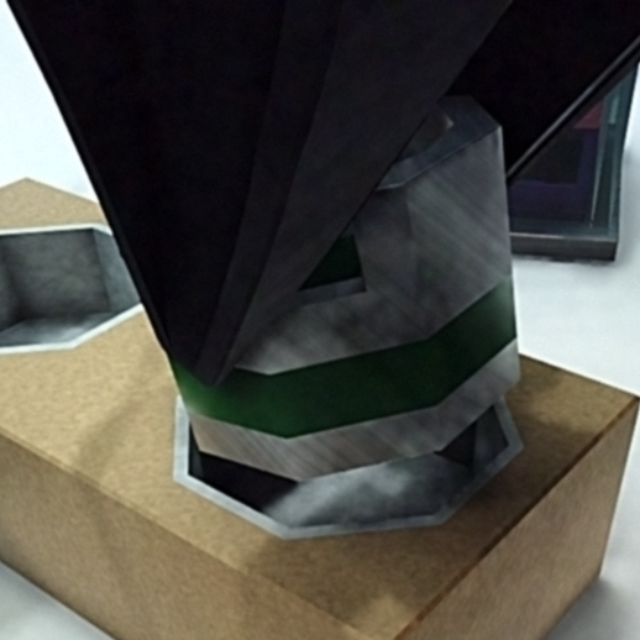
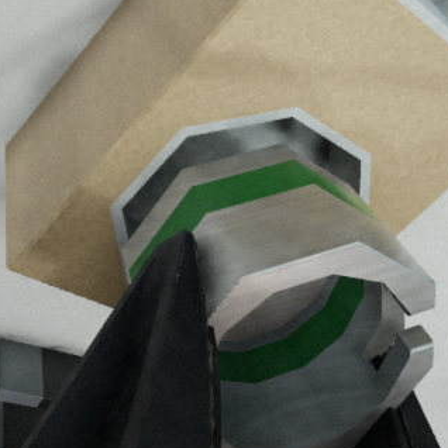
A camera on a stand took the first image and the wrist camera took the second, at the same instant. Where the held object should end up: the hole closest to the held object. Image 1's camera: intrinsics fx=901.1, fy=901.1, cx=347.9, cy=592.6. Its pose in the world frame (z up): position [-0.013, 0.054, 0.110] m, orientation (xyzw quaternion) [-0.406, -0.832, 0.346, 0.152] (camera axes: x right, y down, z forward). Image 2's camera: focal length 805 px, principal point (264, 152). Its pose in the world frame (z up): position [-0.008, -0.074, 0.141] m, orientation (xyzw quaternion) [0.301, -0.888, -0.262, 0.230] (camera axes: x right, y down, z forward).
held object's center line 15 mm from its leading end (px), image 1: (329, 277)
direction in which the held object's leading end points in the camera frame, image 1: [0.19, 0.75, 0.64]
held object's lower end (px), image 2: (244, 254)
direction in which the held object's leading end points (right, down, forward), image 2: [-0.34, -0.46, 0.82]
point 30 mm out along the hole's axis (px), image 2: (292, 349)
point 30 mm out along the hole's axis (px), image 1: (334, 208)
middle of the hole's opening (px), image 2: (247, 220)
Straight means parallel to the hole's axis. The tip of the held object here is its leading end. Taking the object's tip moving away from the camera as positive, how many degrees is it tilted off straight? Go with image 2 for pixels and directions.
7.4°
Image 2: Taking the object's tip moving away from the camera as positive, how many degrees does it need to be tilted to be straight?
-7.4°
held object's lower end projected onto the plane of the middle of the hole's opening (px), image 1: (353, 430)
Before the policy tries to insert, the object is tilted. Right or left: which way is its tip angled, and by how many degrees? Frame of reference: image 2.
Left, 7.6 degrees
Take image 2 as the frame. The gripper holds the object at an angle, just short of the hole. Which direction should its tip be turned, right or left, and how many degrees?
Right, 7.6 degrees
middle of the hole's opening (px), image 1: (342, 421)
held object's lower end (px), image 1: (352, 386)
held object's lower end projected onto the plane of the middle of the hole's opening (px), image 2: (235, 228)
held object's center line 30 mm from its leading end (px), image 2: (310, 369)
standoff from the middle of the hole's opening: 7.1 mm
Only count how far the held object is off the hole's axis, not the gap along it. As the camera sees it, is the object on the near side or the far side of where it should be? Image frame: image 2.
the far side
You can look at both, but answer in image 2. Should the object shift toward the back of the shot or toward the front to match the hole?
Toward the front
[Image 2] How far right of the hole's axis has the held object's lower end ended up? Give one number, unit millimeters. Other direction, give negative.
-2.5
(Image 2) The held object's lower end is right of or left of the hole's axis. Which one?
left
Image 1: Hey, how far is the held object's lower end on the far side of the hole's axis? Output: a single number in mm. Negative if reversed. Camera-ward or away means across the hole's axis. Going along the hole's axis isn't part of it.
-2.2
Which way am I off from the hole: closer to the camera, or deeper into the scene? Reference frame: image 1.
Closer to the camera.
